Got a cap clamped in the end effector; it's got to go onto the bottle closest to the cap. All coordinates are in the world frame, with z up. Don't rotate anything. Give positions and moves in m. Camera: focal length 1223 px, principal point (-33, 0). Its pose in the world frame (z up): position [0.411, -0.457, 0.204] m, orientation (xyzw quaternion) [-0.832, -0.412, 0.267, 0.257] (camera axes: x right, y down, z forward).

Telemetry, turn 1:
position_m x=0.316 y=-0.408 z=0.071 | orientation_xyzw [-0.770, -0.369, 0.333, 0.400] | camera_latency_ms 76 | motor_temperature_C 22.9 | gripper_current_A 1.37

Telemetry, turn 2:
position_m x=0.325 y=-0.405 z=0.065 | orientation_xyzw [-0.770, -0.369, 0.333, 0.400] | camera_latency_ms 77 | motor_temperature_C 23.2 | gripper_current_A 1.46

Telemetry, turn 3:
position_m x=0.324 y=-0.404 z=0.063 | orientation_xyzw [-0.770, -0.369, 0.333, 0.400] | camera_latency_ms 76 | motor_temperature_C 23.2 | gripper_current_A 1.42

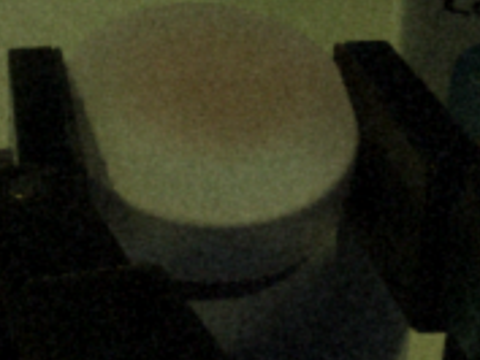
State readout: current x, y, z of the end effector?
x=0.324 y=-0.404 z=0.063

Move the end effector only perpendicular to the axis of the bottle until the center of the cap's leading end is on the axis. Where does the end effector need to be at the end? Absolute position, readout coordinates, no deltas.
x=0.324 y=-0.404 z=0.063
